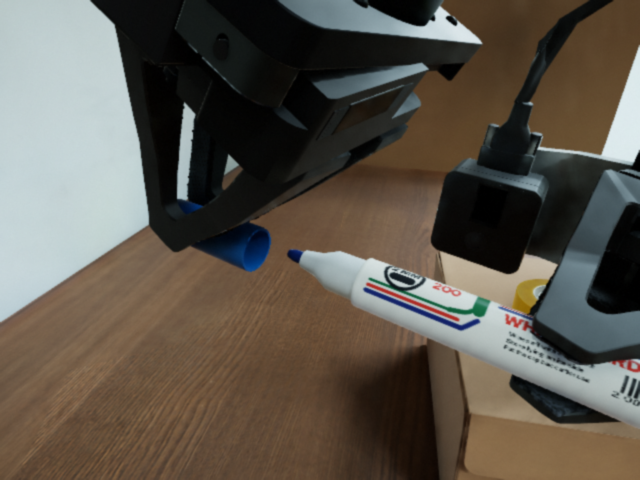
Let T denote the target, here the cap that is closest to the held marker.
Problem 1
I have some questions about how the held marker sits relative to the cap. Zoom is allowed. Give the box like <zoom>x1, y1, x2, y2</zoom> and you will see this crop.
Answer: <zoom>210, 160, 380, 330</zoom>
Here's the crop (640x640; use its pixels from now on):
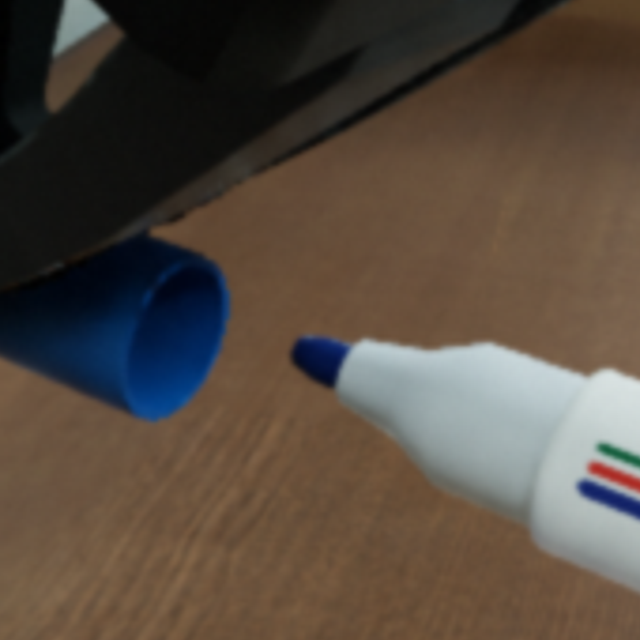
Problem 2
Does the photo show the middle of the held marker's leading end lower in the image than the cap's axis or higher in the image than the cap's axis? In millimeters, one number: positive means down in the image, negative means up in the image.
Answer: -3.0
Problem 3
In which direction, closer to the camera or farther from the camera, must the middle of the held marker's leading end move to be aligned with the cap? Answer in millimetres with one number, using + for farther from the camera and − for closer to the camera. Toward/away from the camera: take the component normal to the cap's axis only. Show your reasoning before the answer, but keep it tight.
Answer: Leading end at [292, 347], cap at [176, 338]
Gap along the axis ≈ 9.1 mm
Pushed straight in, it lands at [209, 315]
Its miss has a component of 21.7 px farther from the camera
Scale that way ≈ 5.98 px/mm
Offset = 21.7 / 5.98 = 3.6 mm
=> -3.6
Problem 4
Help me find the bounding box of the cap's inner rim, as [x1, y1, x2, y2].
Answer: [126, 265, 223, 411]
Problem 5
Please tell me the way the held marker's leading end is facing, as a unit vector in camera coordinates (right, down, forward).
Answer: [-0.85, -0.31, 0.42]
